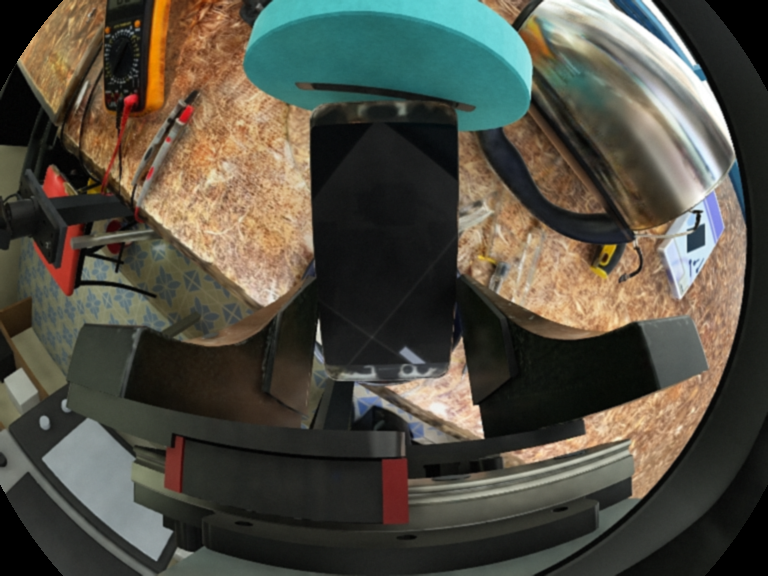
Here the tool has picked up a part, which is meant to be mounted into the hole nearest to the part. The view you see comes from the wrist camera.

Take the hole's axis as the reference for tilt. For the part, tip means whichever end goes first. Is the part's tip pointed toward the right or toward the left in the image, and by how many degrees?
Toward the left, 9°
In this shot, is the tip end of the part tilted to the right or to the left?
It's tilted to the left.
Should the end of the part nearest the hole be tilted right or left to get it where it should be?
right
